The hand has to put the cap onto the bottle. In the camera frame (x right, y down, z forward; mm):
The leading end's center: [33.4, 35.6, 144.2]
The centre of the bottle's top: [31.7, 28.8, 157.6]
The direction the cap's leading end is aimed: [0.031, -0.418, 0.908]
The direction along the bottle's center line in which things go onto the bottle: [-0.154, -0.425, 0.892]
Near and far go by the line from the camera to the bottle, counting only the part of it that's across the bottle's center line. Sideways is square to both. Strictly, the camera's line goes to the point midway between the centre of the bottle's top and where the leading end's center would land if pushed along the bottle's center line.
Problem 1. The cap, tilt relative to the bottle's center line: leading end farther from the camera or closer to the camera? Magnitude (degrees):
6° farther

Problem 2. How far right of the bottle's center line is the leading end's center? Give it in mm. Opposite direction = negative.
-0.7

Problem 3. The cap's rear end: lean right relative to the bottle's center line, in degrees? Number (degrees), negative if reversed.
-9
